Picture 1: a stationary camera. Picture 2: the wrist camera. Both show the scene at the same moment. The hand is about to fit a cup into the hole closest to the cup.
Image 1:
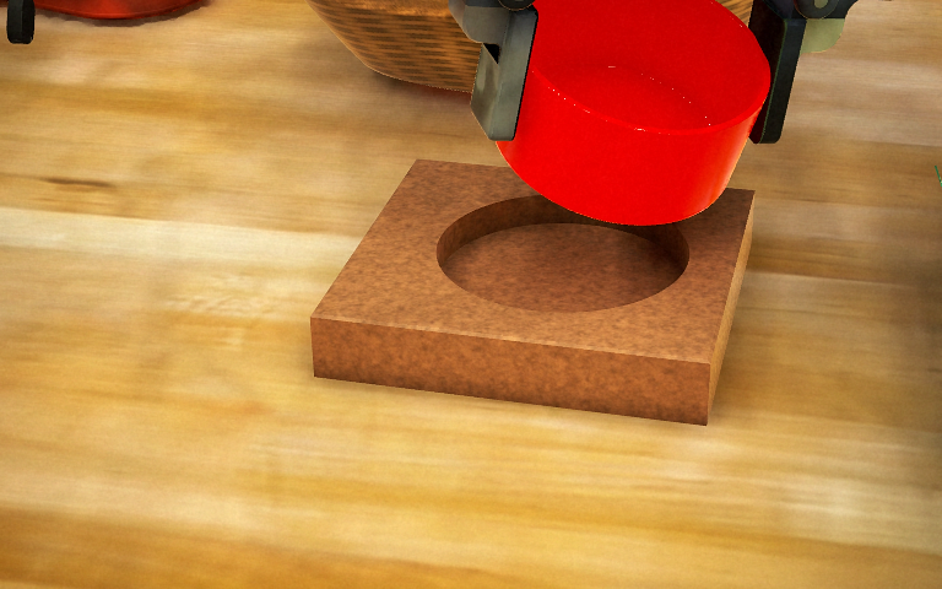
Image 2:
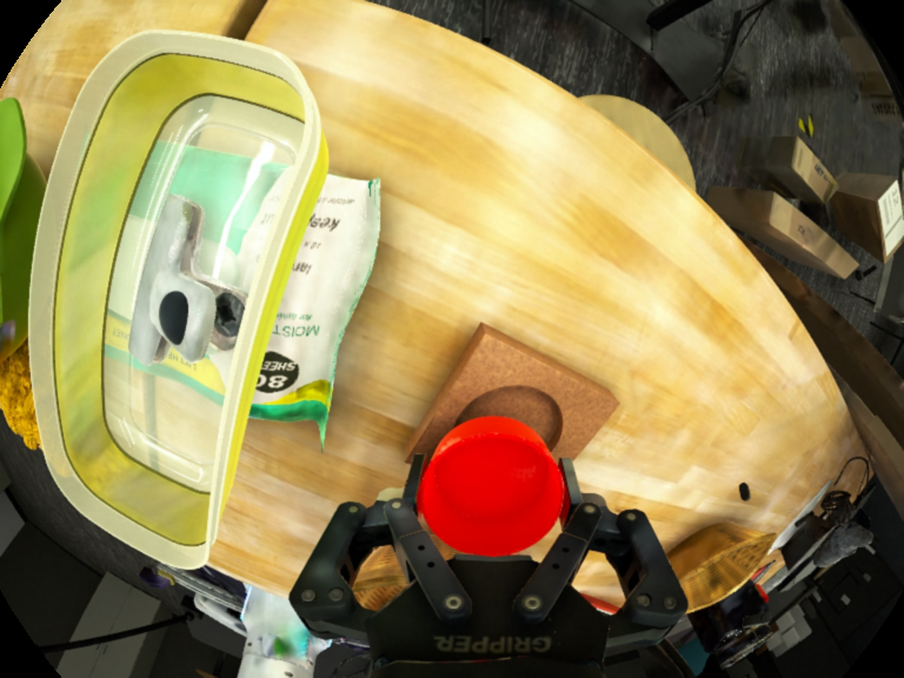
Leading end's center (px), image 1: [610, 143]
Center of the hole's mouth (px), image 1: [562, 249]
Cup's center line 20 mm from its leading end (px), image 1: [628, 89]
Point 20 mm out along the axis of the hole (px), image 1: [563, 187]
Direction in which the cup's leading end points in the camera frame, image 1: [-0.19, 0.69, 0.70]
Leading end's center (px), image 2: [491, 472]
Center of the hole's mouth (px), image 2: [509, 434]
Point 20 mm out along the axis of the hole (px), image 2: [514, 454]
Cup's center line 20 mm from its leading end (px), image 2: [492, 487]
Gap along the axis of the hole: 29.7 mm
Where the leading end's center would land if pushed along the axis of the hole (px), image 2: [485, 440]
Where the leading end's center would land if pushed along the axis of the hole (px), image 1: [607, 235]
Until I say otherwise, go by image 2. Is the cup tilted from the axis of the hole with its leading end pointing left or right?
Right
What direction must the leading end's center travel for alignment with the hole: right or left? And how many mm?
16.1 mm right
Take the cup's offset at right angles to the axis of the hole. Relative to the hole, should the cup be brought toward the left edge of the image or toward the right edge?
It should be brought toward the right edge.
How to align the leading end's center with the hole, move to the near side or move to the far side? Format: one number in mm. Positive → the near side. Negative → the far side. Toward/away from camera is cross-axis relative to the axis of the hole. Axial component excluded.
+0.5
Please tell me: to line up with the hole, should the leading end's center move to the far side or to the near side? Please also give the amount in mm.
0.5 mm to the near side
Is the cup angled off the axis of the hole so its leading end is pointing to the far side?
Yes
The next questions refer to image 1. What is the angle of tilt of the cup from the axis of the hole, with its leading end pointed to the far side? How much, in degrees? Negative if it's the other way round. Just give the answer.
+15
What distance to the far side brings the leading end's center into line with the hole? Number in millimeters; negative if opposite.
-9.1
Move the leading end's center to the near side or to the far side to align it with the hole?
Near side
